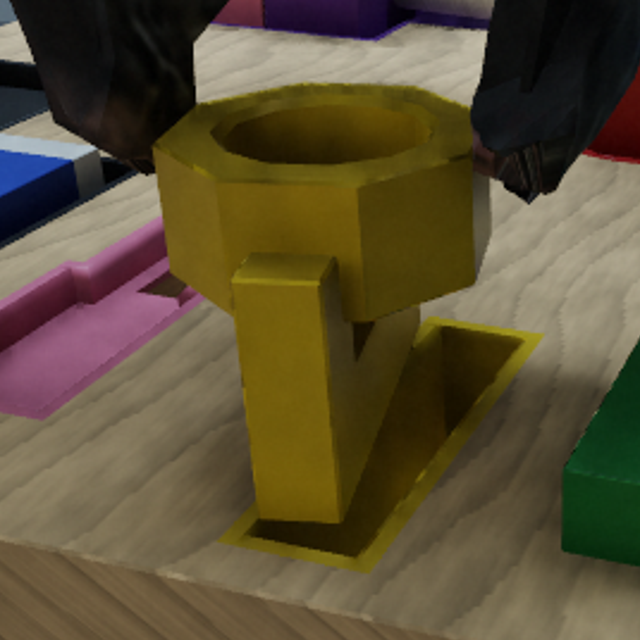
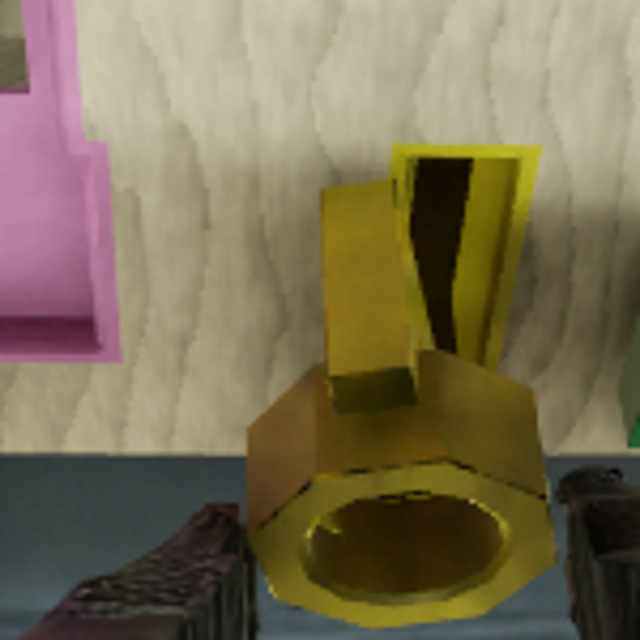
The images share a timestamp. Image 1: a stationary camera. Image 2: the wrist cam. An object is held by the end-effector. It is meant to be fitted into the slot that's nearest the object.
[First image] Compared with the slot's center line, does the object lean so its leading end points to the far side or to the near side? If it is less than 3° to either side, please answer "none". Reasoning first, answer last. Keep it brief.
Leading end at (350, 409)
20 mm back along its center line: (334, 214)
If it were straight, that would be at (335, 214)
The difference has a component of 0.1 px to the far side
At about 4.31 px/mm, that's 0.1 / 4.31 = 0.0 mm
Its tail end leans asin(0.0 / 20) = 0° that way
Final answer: none
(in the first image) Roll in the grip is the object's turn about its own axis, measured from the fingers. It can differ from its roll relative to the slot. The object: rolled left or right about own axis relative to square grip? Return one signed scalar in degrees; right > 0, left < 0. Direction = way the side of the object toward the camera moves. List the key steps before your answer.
Across its leading end, its midline runs from (313, 408) to (387, 411)
Square in the fingers, that would run from (315, 405) to (386, 413)
So it's rolled about 8° right
Final answer: 8
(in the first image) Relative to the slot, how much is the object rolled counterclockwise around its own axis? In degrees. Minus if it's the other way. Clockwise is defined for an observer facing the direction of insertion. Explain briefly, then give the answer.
Across its leading end, its midline runs from (313, 408) to (387, 411)
Matched to the slot, that would run from (316, 403) to (384, 415)
So it's rolled about 14° counterclockwise
Final answer: 14
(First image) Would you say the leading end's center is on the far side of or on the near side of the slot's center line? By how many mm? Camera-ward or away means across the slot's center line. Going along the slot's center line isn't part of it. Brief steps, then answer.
The first image: leading end at (350, 409), slot at (404, 423)
The second image: leading end at (389, 308), slot at (443, 301)
Let g be the gap along the axis, d the offset away from the first image's camera, and s the offset to the right in the first image
s ≈ -4.9 mm
In the first image it looks 1.6 mm out along the axis: 0.85 g + 0.52 d + 0.01 s = 1.6
In the second image it looks 0.2 mm out along the axis: 0.76 g - 0.62 d - 0.2 s = 0.2
Solving: g = 0.7 mm, d = 2.1 mm
Final answer: 2.1 mm to the far side
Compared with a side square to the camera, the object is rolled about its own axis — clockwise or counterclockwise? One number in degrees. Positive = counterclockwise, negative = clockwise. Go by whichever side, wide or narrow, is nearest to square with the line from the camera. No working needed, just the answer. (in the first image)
-15
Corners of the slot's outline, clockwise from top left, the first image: (439, 326), (522, 339), (357, 554), (250, 532)
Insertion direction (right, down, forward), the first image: [-0.03, 0.90, 0.44]
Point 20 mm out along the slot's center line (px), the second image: (459, 468)
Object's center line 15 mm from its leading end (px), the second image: (397, 432)
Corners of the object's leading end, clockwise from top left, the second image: (318, 186), (395, 175), (449, 412), (384, 421)
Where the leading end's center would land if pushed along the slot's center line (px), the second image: (389, 303)
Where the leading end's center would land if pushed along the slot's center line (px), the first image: (350, 416)
